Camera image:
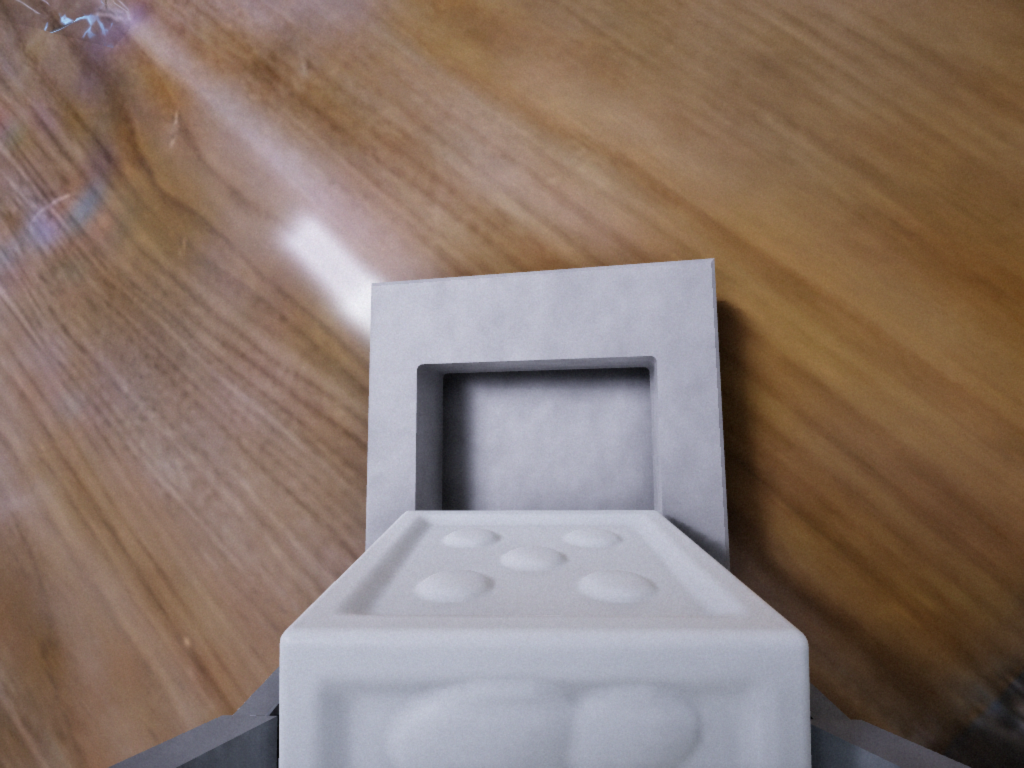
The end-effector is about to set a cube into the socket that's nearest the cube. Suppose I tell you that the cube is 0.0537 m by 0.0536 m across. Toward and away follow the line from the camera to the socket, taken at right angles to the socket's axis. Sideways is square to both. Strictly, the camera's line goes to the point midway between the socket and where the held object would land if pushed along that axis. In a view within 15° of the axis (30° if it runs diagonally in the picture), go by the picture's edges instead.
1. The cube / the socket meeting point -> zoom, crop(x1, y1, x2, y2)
crop(250, 178, 840, 768)
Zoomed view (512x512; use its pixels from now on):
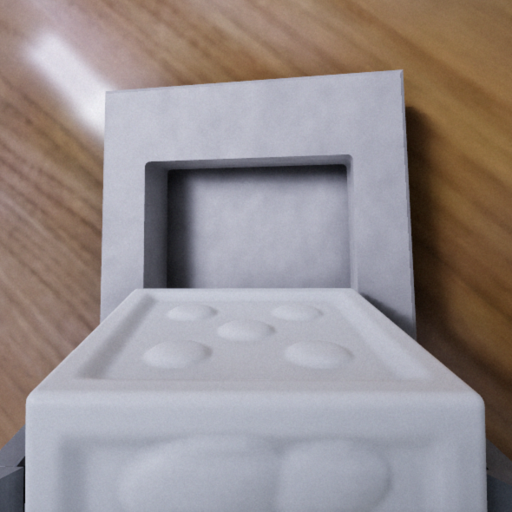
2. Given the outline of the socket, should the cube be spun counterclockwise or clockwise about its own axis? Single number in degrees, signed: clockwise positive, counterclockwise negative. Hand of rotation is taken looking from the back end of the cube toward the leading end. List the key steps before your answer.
Across its leading end, its midline runs from [133, 399] to [356, 400]
Matched to the socket, that would run from [133, 400] to [356, 399]
So it's rolled about 1° clockwise
So: -1
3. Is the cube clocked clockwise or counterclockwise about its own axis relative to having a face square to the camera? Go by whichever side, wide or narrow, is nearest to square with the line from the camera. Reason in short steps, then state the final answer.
Across its leading end, its midline runs from [133, 399] to [356, 400]
Square to the camera, that would run from [133, 403] to [356, 395]
So it's rolled about 2° clockwise
So: Clockwise
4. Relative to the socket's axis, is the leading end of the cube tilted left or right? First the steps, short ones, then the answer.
Leading end at [244, 399]
30 mm back along its center line: [248, 489]
If it were straight, that would be at [217, 473]
The difference has a component of 35.2 px right
At about 6.3 px/mm, that's 35.2 / 6.3 = 5.6 mm
Its back end leans asin(5.6 / 30) = 11° that way, so its leading end points left
So: Left
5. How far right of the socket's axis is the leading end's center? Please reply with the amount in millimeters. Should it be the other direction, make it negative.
17.0
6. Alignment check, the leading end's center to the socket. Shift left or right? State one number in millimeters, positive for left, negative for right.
17.0
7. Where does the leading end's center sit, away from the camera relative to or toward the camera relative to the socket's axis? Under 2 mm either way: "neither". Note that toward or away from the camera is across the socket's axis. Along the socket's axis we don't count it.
Away
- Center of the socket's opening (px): [245, 264]
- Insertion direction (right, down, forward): [0.19, 0.10, 0.98]
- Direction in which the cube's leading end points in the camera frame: [0.02, 0.03, 1.00]
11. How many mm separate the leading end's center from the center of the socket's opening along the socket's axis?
Unclear when looking along the axis: probably 2 to 15 mm. A look from the side would settle it.
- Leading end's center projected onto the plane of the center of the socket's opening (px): [248, 387]
